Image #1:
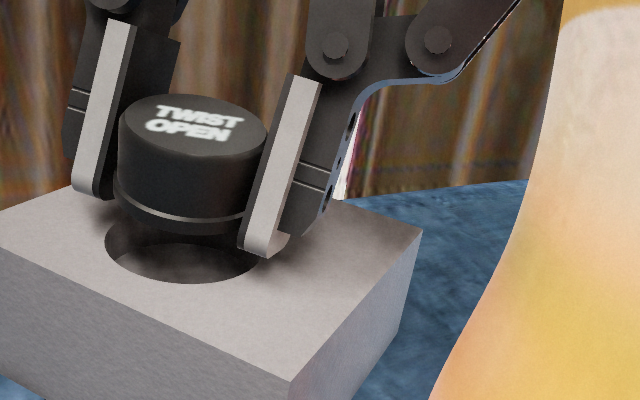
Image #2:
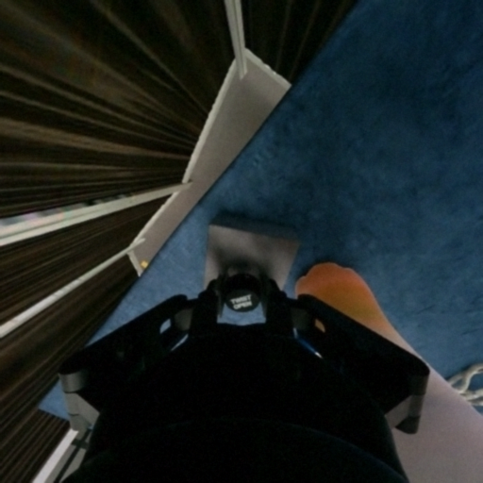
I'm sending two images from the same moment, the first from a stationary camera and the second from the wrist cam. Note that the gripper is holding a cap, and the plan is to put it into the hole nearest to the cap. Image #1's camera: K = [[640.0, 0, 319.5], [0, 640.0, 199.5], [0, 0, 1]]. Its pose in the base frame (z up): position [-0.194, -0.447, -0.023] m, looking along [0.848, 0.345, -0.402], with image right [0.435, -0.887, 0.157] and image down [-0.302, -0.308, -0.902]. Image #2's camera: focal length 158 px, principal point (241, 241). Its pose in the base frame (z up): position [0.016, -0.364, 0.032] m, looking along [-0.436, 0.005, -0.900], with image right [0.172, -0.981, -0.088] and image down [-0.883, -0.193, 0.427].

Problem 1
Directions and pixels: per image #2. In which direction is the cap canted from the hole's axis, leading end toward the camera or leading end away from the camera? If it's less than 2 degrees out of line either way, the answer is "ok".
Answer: Toward
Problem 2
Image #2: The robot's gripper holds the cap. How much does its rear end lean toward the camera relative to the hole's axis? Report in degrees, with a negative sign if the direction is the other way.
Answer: -5
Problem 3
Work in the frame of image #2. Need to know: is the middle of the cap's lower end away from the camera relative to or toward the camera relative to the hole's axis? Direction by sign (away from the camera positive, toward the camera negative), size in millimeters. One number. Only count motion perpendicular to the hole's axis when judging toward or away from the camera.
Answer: 0.1
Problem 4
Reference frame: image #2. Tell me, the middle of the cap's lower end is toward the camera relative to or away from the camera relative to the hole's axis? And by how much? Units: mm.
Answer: Away, 0.1 mm
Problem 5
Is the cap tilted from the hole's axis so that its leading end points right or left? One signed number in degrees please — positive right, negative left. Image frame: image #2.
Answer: -5
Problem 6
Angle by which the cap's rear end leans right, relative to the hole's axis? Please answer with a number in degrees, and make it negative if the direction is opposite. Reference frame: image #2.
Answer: 5
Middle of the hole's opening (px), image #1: (185, 242)
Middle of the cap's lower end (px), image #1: (190, 192)
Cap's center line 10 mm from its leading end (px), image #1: (195, 152)
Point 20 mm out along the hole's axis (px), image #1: (192, 161)
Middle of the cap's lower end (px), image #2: (242, 286)
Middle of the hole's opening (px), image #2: (243, 277)
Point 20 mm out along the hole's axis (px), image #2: (241, 292)
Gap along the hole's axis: 12.6 mm
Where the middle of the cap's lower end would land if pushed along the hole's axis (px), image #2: (243, 277)
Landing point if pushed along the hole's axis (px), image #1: (186, 242)
